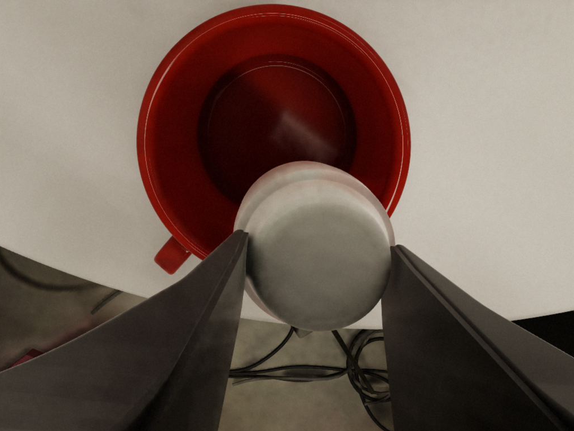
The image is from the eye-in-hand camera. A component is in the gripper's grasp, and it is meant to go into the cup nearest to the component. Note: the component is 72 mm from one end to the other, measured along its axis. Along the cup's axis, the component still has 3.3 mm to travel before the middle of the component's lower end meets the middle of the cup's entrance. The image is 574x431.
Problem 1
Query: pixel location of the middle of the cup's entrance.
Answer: (275,150)
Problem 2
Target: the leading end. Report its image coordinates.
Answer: (303,228)
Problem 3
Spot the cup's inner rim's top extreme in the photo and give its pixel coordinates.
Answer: (274,17)
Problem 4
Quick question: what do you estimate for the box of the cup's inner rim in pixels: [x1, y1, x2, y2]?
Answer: [151, 18, 399, 269]
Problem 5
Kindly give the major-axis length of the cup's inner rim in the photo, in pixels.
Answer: 252 px
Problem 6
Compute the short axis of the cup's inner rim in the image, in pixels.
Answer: 246 px
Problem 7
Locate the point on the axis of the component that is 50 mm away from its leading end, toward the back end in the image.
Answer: (313,270)
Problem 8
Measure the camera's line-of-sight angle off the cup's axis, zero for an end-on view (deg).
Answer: 5°
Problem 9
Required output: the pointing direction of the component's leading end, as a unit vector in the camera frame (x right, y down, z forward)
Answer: [-0.01, -0.18, 0.98]
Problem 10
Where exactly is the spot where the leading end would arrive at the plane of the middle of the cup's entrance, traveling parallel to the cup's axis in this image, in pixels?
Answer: (303,225)
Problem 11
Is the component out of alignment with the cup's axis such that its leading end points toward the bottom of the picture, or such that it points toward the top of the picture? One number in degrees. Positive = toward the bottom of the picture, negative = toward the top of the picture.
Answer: +1
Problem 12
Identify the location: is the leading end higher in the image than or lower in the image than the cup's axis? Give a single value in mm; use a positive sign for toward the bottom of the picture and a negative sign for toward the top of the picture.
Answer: +25.7
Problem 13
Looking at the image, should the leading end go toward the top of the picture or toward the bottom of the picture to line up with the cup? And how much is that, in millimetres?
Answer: up, 25.7 mm
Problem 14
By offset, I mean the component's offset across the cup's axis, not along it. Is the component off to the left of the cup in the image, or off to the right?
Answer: It's off to the right.
